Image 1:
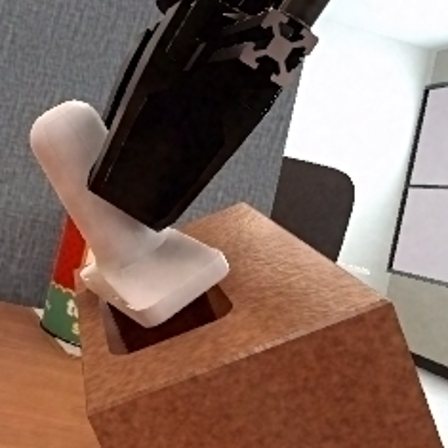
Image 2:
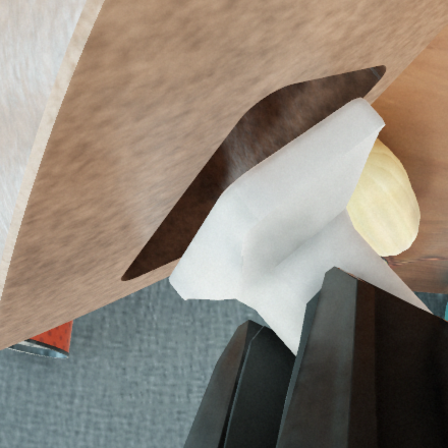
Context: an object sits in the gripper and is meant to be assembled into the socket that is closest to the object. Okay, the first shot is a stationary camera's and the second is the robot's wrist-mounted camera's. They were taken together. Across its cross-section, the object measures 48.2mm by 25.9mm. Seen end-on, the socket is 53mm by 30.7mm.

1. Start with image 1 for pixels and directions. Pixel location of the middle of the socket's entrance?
[152, 289]
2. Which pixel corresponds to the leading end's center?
[150, 279]
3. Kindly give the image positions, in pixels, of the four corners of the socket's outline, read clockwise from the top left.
[93, 274], [182, 239], [239, 311], [110, 361]
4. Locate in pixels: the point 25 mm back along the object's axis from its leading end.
[105, 202]
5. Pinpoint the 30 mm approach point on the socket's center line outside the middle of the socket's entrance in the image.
[111, 191]
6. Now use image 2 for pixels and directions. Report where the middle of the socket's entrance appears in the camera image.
[243, 185]
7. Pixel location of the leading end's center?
[249, 202]
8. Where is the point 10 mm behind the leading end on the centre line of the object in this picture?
[290, 252]
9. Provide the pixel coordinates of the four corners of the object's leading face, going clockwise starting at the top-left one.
[222, 185], [371, 85], [262, 210], [163, 282]
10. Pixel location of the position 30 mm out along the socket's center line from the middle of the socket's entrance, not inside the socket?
[360, 342]
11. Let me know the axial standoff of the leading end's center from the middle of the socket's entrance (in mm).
2.7
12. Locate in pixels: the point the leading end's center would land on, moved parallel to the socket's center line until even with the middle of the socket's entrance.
[239, 188]
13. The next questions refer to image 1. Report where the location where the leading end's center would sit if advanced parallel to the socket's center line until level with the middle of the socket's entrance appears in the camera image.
[154, 288]
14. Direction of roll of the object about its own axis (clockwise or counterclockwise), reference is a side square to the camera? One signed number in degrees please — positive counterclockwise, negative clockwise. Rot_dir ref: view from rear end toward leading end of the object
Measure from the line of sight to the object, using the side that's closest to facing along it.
16
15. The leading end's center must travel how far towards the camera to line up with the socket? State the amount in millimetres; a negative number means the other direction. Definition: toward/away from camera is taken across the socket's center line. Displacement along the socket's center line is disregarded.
0.6
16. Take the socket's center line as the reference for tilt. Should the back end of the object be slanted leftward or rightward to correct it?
It should be slanted rightward.
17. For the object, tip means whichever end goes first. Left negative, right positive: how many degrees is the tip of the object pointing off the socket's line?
7°
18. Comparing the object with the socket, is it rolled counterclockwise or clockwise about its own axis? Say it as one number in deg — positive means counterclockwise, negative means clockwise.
18
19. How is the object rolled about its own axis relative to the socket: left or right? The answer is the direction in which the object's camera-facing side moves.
Right
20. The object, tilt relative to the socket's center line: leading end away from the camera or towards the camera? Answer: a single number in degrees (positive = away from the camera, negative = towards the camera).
-1
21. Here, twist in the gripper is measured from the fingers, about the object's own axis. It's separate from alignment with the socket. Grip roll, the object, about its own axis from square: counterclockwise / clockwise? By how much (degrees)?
16 degrees counterclockwise
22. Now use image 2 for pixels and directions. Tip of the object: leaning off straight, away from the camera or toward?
Toward
